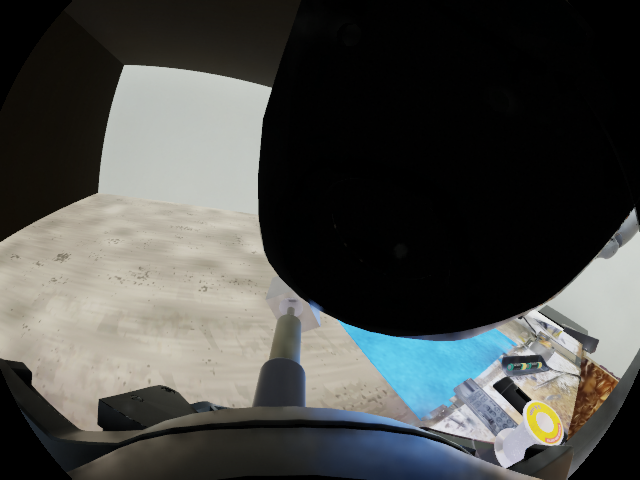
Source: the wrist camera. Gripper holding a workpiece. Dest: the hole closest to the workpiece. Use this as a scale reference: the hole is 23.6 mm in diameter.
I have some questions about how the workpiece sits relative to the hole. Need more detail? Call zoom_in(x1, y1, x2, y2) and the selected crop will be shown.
zoom_in(240, 290, 340, 390)
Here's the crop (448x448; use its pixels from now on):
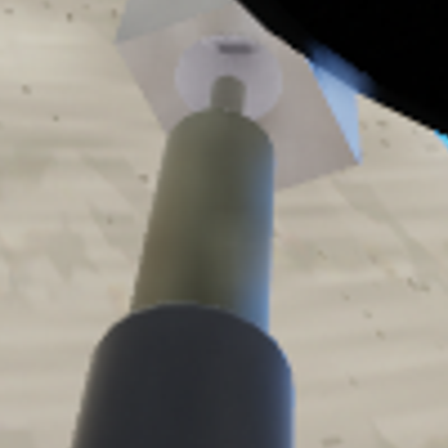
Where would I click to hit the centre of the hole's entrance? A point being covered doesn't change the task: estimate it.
(228, 80)
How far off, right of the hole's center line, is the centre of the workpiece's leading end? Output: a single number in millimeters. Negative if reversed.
0
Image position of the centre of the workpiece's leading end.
(228, 90)
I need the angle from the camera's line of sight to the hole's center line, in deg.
33°
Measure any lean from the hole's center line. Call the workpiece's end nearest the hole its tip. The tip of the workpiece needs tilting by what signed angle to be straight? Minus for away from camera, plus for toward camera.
+4°
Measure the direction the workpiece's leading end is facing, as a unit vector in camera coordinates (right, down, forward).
[-0.05, -0.21, 0.98]
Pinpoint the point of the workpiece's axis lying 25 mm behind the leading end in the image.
(220, 151)
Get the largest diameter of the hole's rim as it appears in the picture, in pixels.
107 px
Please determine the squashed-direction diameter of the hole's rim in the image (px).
89 px
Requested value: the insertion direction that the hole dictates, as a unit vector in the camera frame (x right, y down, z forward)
[-0.04, -0.28, 0.96]
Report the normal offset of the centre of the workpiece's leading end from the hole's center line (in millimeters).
0 mm
